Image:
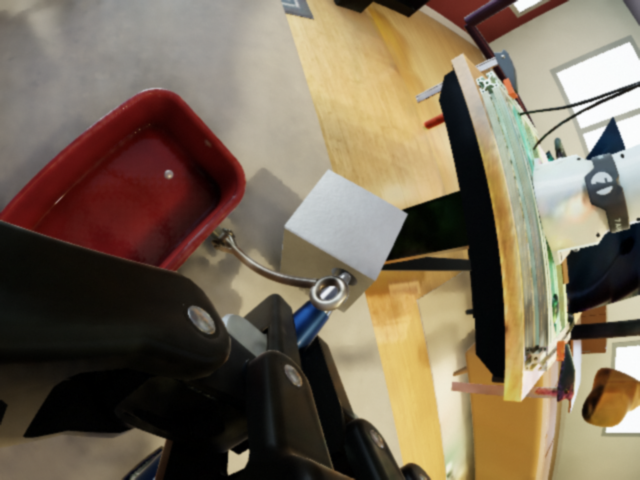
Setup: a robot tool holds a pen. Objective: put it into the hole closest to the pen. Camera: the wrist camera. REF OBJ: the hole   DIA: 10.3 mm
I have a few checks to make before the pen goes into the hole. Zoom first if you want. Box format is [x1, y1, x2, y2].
[280, 220, 410, 350]
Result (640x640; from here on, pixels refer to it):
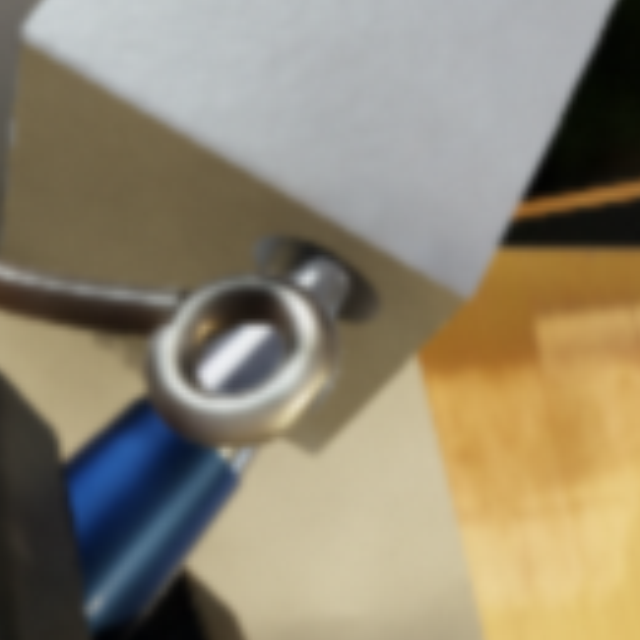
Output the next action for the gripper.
Tilt the pen's rear end 10° to the right and 3° toward the viewer, pivoting on its leading end. Move the pen 0.7 mm to the left and 7.8 mm away from the viewer. Then push it straight in.
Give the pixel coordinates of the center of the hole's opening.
[316, 280]
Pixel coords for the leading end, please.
[333, 270]
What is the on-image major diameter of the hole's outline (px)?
143 px
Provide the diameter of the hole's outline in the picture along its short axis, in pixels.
60 px
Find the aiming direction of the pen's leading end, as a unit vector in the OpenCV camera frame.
[0.63, -0.67, 0.39]
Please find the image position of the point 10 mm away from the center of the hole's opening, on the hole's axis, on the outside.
[250, 394]
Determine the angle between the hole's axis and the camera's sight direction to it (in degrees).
65°
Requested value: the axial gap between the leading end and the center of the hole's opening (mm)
2.4 mm
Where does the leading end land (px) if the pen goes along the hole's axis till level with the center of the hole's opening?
[349, 242]
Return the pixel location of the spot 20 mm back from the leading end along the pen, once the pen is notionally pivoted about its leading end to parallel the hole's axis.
[184, 528]
